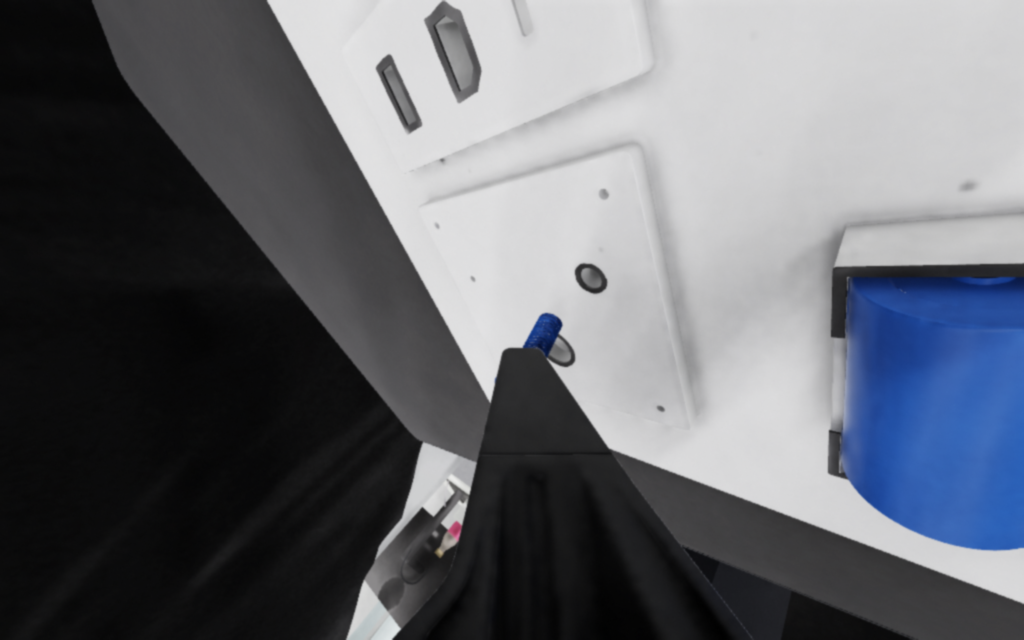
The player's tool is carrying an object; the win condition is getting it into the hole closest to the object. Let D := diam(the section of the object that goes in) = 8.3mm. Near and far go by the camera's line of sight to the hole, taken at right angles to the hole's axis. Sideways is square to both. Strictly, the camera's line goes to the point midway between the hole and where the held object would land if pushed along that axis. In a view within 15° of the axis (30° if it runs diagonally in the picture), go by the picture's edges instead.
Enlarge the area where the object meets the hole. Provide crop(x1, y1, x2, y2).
crop(490, 220, 620, 350)
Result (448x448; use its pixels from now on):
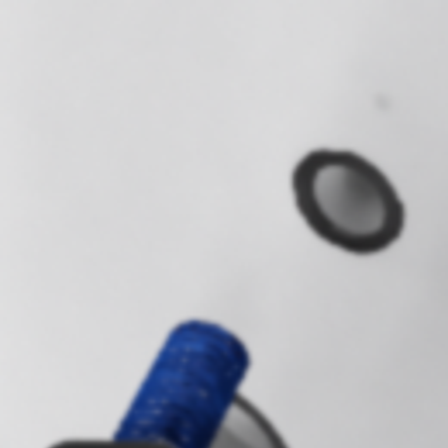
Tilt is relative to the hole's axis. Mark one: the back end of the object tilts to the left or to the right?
right
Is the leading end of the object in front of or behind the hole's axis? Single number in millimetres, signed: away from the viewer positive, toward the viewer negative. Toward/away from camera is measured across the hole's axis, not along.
2.6
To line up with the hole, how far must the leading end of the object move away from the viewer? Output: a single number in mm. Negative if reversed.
-2.6
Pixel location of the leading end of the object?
[210, 348]
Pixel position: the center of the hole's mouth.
[346, 202]
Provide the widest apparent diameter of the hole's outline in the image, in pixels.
85 px
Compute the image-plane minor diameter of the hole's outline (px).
61 px
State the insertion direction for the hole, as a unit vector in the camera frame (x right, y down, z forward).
[0.62, -0.58, 0.53]
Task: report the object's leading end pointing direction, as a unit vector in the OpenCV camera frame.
[0.44, -0.70, 0.57]
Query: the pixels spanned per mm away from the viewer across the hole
7.0
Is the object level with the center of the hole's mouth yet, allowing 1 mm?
No
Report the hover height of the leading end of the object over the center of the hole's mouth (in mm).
23.8 mm
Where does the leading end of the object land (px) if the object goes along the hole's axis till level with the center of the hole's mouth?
[337, 218]
